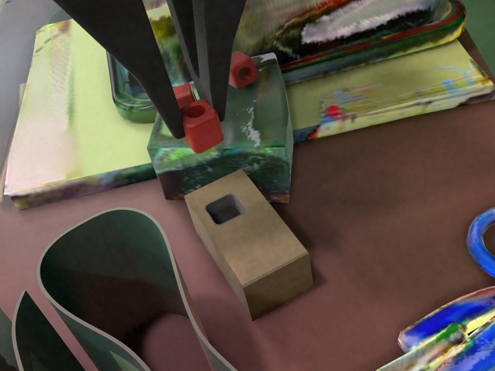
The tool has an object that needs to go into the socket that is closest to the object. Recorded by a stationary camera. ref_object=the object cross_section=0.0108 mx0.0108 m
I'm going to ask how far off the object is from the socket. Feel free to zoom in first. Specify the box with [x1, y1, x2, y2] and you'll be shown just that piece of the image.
[140, 90, 320, 270]
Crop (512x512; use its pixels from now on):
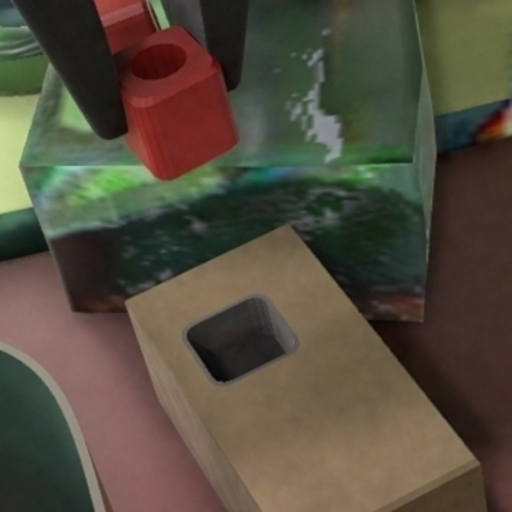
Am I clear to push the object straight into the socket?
No. Roll the object 3.5 deg clockwise, as seen from its tail end. Then push it straight in.
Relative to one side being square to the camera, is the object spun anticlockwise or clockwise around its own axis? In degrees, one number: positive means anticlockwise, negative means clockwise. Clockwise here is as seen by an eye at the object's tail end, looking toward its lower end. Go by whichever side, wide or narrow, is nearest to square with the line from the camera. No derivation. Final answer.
17.0
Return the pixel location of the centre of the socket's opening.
(239, 338)
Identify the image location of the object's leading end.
(183, 144)
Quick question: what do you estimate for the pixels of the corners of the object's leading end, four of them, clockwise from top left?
(121, 141), (202, 100), (246, 146), (163, 189)
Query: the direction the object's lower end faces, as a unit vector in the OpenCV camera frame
[0.17, 0.69, 0.70]
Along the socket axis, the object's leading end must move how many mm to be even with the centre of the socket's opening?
34 mm
